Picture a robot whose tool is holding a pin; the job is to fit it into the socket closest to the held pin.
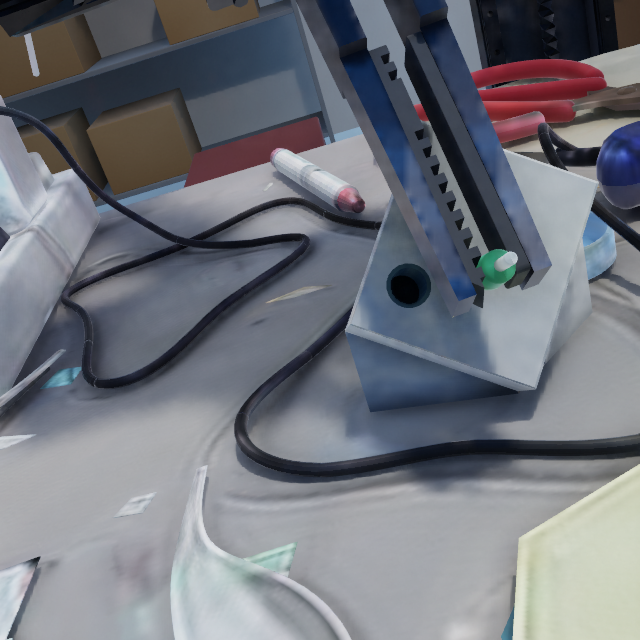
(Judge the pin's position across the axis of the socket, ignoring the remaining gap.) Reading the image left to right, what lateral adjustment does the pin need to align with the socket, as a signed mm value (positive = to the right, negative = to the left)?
-11.3 mm

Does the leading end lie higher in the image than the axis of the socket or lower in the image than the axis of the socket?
Lower

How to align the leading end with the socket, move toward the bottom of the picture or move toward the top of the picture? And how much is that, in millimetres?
Up, 1.8 mm

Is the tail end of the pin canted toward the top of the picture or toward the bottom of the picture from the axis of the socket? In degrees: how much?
Down, 1°
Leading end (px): (487, 273)
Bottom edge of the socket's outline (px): (409, 303)
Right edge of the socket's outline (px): (426, 285)
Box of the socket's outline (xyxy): [390, 267, 426, 303]
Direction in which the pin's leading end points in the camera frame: [-0.03, 0.10, 0.99]
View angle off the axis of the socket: 13°

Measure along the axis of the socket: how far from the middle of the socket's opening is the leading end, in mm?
Can't tell exactly from nearly end-on: about 18 to 36 mm. A look from the side would help.
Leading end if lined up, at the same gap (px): (430, 263)
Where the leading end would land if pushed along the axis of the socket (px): (458, 293)
